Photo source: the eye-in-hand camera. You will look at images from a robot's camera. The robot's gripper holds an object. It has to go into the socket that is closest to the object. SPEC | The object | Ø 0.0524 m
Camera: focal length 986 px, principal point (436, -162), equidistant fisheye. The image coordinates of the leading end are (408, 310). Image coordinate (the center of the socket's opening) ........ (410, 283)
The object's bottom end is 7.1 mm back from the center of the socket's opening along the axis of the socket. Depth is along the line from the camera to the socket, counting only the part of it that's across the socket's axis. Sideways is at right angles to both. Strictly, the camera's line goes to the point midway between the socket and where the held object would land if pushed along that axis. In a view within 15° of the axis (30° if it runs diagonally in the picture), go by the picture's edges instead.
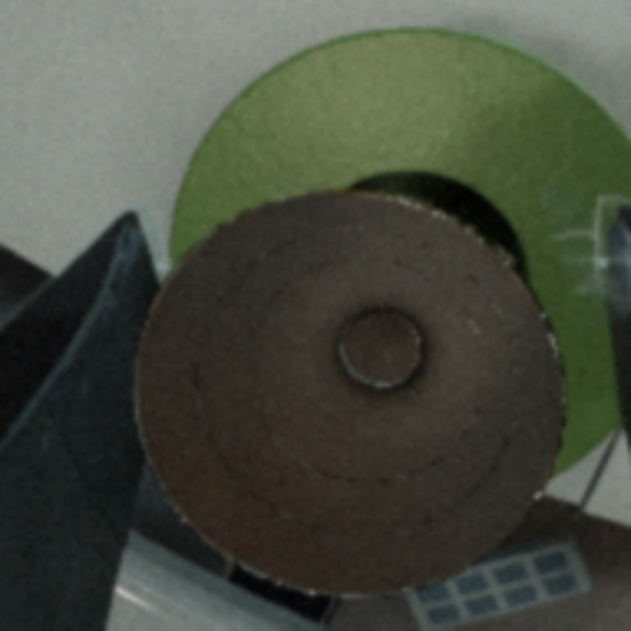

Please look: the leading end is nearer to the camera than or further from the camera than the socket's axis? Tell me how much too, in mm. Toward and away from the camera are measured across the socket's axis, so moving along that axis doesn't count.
further, 3.4 mm
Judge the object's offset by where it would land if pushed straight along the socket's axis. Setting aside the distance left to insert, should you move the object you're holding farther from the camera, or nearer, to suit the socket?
Nearer
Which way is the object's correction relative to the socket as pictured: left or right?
Left
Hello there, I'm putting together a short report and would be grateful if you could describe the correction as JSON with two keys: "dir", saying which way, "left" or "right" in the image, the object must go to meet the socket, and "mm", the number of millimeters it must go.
{"dir": "left", "mm": 2.9}
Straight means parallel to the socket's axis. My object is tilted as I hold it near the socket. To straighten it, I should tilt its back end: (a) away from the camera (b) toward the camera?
a
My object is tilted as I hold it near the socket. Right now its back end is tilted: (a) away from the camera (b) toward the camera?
b
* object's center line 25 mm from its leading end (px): (402, 319)
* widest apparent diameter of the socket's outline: 234 px
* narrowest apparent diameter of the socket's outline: 217 px
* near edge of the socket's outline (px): (470, 187)
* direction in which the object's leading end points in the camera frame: [0.02, 0.39, 0.92]
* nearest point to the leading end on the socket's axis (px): (405, 291)
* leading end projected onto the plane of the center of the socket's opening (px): (414, 301)
